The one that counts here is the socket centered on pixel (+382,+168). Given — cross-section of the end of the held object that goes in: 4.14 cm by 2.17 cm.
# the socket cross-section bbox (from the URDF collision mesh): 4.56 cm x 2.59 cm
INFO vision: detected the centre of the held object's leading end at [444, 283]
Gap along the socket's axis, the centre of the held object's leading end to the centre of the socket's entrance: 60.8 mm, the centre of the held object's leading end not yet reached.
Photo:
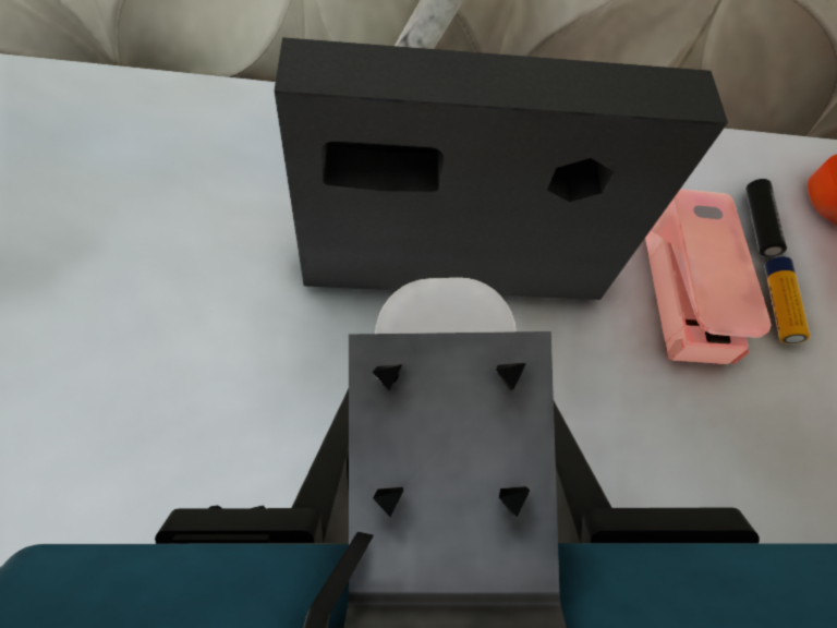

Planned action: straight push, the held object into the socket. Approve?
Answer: No. Tilt the held object's rear end 15.4 deg to the near side, pivoting on its leading end. Turn it 9.8 deg clockwise, as seen from its rear end. Move the held object 21.5 mm left and 17.0 mm to the far side. Then guide it straight in.
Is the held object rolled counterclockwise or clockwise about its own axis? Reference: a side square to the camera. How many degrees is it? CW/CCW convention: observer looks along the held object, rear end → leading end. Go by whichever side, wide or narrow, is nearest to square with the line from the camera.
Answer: counterclockwise, 1.9 deg
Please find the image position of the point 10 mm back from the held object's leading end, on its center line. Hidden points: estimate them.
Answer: [445, 315]
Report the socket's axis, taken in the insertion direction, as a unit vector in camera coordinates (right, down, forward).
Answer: [0.00, -0.88, 0.47]
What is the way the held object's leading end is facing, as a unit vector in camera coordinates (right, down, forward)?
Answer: [-0.01, -0.98, 0.22]
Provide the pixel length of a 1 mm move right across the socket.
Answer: 2.6
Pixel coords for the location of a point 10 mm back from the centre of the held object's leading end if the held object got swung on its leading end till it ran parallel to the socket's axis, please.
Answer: [445, 312]
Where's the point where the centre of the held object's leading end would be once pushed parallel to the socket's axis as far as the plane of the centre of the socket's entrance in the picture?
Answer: [441, 137]
